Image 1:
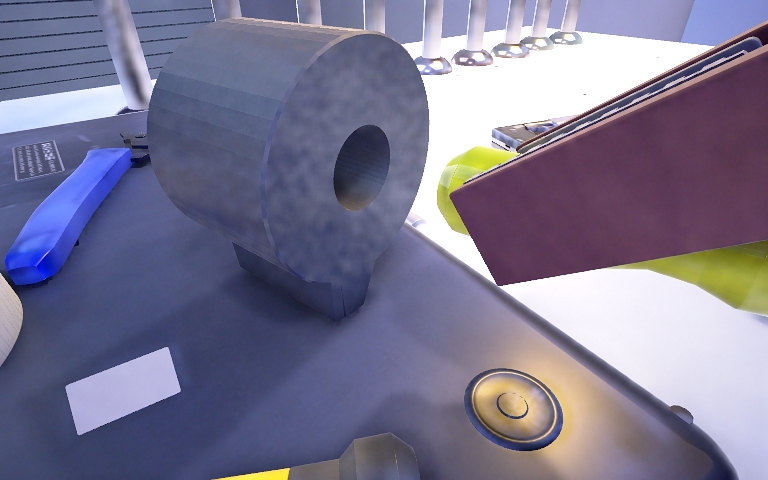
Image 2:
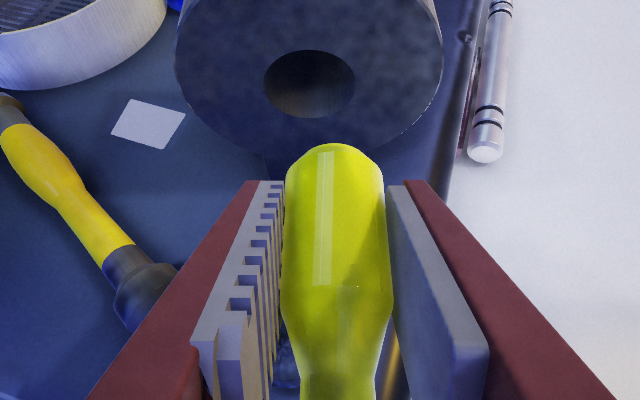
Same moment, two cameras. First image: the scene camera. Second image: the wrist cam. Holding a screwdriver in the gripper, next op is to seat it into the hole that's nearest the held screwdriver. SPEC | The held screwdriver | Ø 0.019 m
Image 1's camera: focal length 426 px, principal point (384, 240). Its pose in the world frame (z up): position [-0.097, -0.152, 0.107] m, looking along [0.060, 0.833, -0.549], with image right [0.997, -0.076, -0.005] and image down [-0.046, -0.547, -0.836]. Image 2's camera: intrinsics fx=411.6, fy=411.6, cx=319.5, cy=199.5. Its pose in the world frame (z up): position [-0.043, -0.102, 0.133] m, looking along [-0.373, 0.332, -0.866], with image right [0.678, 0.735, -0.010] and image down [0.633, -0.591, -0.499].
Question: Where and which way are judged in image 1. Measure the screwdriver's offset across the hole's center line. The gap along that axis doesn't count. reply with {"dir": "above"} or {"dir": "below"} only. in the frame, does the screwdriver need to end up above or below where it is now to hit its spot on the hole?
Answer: {"dir": "below"}
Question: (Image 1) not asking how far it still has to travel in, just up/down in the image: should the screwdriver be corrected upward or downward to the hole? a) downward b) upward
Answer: a
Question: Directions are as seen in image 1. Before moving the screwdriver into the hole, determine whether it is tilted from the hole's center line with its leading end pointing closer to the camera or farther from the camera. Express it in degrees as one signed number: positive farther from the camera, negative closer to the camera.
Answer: 2
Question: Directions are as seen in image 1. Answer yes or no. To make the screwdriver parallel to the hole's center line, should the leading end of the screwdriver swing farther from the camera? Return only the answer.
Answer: no
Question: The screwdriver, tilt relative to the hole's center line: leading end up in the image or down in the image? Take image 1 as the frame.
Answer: down
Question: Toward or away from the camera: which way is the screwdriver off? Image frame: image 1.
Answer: Away from the camera
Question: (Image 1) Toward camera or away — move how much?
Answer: 4.0 mm toward the camera.
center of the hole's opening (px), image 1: (363, 169)
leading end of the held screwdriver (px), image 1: (451, 185)
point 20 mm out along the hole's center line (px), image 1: (435, 192)
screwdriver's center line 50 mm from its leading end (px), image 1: (732, 258)
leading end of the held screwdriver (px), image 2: (333, 163)
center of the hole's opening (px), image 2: (309, 87)
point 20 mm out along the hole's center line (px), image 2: (310, 159)
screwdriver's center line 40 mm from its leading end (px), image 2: (338, 378)
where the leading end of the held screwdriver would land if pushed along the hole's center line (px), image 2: (330, 86)
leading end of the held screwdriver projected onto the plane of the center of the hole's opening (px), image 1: (375, 162)
